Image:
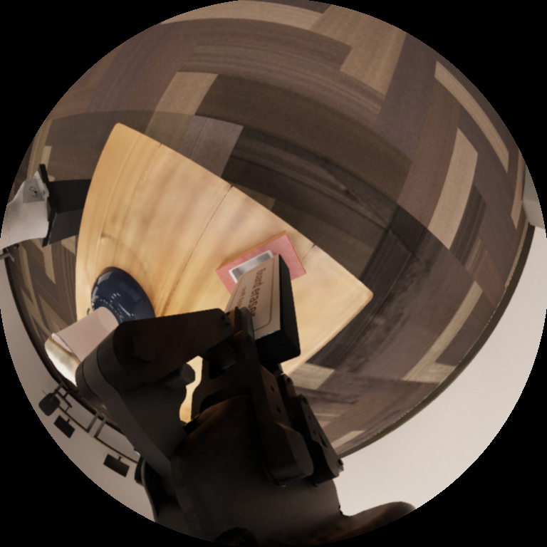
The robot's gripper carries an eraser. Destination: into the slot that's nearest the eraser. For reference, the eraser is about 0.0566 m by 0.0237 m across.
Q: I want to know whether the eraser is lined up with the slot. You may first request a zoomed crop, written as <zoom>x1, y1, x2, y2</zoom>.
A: <zoom>170, 230, 330, 390</zoom>
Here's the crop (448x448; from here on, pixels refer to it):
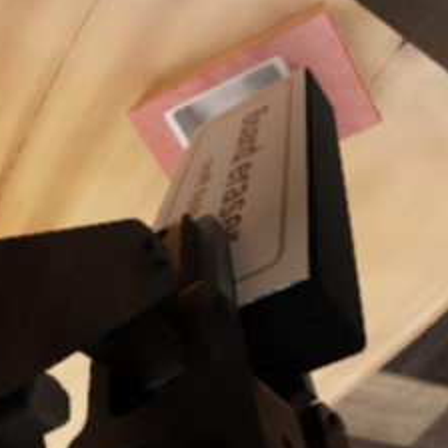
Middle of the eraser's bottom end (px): (263, 118)
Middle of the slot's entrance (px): (233, 109)
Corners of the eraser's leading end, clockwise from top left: (194, 127), (306, 63), (334, 109), (224, 169)
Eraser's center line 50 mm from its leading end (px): (253, 174)
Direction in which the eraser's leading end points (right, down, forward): [0.02, -0.38, 0.92]
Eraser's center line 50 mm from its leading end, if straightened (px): (253, 171)
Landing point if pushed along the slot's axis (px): (267, 95)
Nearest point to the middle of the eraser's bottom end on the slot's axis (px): (224, 133)

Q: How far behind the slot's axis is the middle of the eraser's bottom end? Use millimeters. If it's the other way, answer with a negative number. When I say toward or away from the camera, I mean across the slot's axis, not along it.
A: -11.6

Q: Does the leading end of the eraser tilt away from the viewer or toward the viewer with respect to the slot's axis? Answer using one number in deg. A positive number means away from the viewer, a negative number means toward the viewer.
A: -1
